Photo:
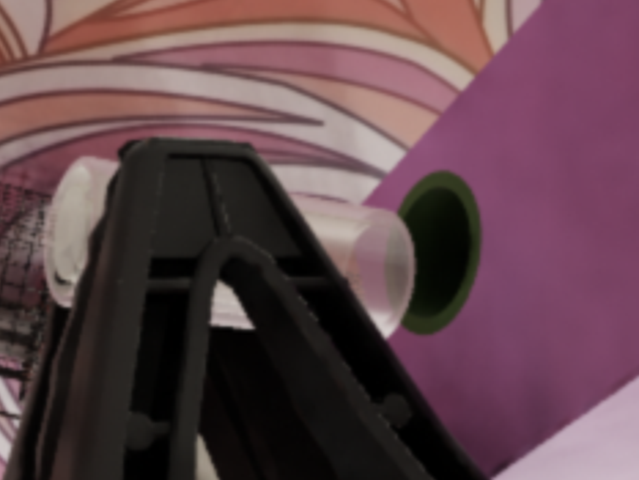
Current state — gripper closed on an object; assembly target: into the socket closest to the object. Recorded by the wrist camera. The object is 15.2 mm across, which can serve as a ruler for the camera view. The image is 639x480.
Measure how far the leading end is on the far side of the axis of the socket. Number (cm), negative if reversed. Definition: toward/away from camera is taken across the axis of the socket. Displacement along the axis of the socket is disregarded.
-0.80

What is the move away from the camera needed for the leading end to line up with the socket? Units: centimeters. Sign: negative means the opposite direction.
0.80

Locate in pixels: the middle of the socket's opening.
(430, 252)

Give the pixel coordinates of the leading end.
(375, 276)

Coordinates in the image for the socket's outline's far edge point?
(395, 247)

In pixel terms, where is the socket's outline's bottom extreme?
(419, 318)

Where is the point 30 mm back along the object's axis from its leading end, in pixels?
(129, 239)

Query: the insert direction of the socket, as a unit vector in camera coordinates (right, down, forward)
[0.89, 0.16, 0.43]

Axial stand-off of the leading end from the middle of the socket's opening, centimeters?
1.20 cm

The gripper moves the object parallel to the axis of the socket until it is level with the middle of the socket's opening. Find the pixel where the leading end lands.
(462, 290)

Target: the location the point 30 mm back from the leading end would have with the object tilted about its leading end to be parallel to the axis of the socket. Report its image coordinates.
(127, 236)
